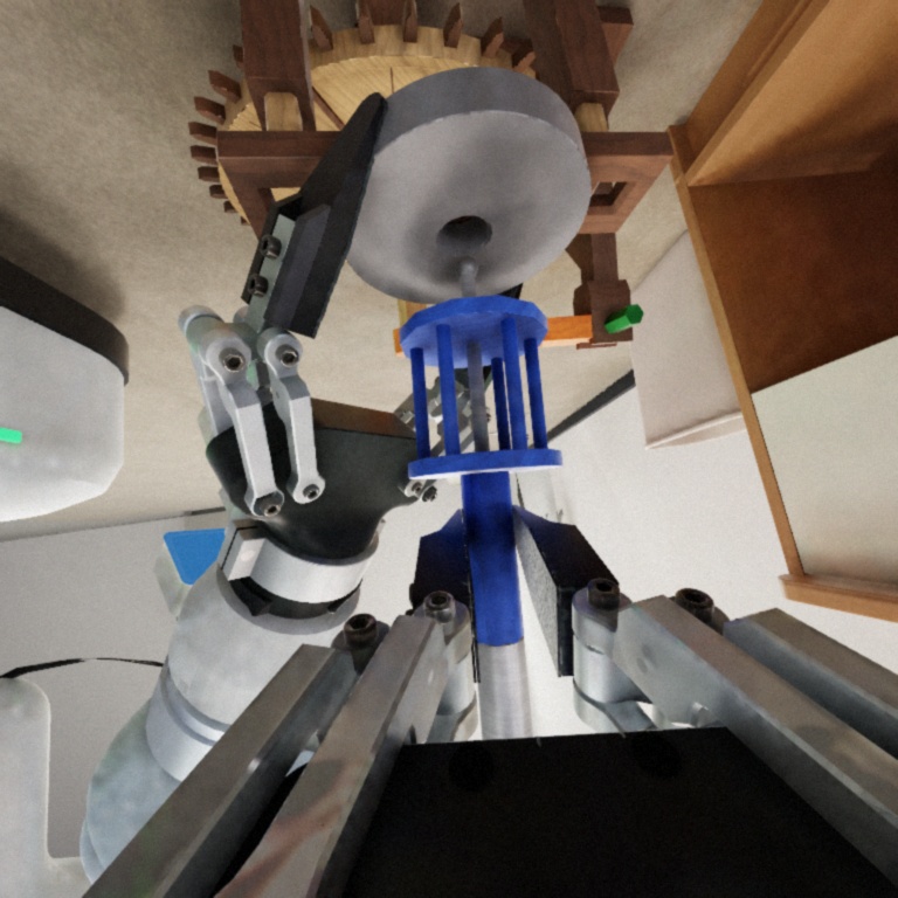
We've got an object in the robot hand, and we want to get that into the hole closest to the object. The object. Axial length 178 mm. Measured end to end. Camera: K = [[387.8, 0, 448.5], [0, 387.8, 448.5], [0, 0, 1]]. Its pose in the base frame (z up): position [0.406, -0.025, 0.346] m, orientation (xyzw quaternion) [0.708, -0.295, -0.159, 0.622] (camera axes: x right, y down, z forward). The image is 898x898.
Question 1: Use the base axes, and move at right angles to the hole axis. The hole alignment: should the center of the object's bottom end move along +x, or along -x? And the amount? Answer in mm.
+x, 5 mm
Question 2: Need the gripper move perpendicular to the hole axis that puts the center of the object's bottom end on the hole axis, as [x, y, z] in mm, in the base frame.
[5.2, 7.7, 0.0]
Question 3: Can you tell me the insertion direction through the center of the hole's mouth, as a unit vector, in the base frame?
[0.00, 0.00, -1.00]
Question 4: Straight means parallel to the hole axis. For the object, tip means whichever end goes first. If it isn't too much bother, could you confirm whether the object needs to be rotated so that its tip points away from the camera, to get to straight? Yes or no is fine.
Yes
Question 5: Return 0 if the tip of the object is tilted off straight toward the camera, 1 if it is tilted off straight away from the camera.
0
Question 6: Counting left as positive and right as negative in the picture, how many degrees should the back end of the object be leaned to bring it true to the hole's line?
-4°
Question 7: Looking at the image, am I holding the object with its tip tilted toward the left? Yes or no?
No
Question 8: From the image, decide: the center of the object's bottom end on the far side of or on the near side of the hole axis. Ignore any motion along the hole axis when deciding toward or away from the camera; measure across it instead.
far side
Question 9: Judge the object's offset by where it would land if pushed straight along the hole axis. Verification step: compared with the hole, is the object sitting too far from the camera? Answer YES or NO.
YES
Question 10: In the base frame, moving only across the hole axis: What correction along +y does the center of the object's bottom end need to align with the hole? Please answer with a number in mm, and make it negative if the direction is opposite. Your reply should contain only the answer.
8
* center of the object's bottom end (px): [465, 257]
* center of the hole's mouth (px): [464, 237]
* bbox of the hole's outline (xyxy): [438, 217, 490, 255]
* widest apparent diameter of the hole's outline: 53 px
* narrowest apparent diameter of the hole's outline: 36 px
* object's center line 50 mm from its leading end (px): [477, 396]
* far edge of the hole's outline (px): [467, 254]
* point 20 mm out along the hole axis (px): [473, 292]
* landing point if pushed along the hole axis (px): [465, 255]
